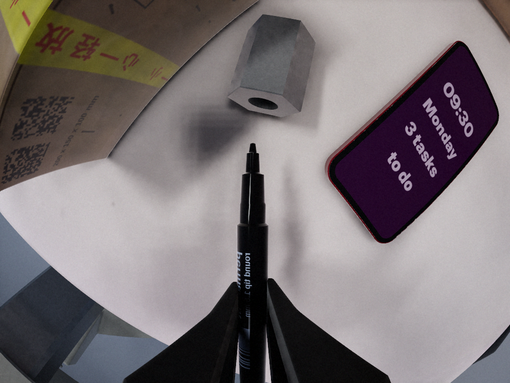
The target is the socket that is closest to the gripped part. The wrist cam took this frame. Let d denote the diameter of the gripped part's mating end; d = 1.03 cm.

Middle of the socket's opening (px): (263, 103)
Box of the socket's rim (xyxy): [248, 97, 278, 109]
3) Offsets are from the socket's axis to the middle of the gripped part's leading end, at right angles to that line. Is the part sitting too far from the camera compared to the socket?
No
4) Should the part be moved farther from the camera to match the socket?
Yes
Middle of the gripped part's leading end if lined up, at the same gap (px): (252, 143)
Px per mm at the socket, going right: 2.1
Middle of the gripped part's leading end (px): (252, 141)
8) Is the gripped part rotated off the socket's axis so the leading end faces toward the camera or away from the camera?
Away
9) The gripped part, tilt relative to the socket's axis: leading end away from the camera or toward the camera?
Away
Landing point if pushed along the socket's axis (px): (263, 101)
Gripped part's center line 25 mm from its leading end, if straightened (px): (239, 195)
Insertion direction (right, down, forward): [0.24, -0.97, -0.04]
